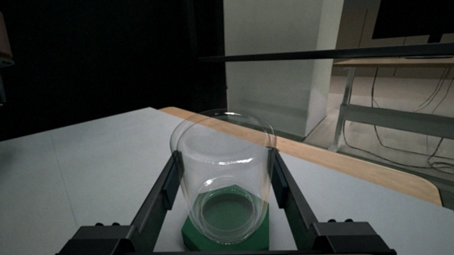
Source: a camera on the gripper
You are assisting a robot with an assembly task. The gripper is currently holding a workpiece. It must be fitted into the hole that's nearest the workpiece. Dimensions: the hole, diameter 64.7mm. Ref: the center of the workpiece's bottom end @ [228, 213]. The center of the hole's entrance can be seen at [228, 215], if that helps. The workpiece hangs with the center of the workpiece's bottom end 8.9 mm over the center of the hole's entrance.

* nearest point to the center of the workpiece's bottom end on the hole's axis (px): [227, 209]
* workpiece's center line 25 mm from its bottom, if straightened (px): [227, 194]

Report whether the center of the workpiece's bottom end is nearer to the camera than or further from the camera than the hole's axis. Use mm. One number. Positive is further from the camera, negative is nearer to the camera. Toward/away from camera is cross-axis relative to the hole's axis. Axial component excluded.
-4.9

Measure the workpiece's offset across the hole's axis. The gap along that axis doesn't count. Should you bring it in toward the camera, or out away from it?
Out away from it
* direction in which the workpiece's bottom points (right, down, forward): [0.04, 0.85, 0.53]
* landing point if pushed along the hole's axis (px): [228, 219]

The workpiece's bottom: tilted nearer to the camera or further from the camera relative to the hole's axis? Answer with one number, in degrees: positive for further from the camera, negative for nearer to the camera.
9
